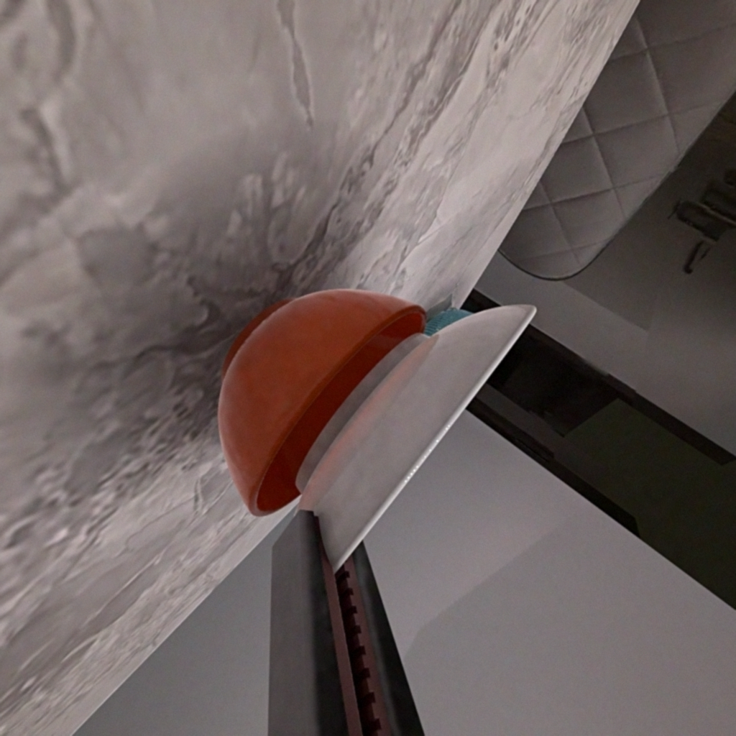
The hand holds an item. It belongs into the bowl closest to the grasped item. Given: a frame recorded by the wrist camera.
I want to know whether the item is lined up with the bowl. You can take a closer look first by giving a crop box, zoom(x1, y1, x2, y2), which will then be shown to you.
zoom(100, 170, 540, 610)
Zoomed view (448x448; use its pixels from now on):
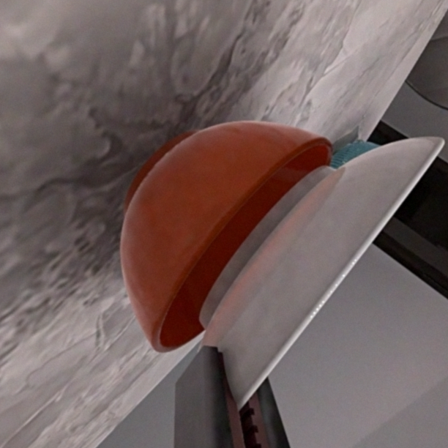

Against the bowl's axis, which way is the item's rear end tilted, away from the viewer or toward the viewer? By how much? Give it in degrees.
Away, 0.9°

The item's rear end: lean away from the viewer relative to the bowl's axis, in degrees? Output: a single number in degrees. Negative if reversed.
0.9

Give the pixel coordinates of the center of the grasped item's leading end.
(269, 245)

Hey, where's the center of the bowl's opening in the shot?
(255, 248)

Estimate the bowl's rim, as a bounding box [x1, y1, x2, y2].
[161, 146, 329, 348]

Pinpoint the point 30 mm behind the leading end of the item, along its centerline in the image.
(322, 289)

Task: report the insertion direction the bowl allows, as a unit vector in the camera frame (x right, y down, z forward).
[-0.77, -0.59, 0.25]

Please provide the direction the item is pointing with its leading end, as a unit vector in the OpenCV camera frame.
[-0.76, -0.60, 0.24]

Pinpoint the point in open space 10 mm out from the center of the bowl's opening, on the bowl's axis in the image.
(272, 262)

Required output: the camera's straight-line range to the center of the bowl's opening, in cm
17.1 cm

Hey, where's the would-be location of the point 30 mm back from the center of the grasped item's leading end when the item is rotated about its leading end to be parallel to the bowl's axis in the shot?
(322, 288)

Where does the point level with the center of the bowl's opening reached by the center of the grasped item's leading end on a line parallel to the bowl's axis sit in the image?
(262, 239)
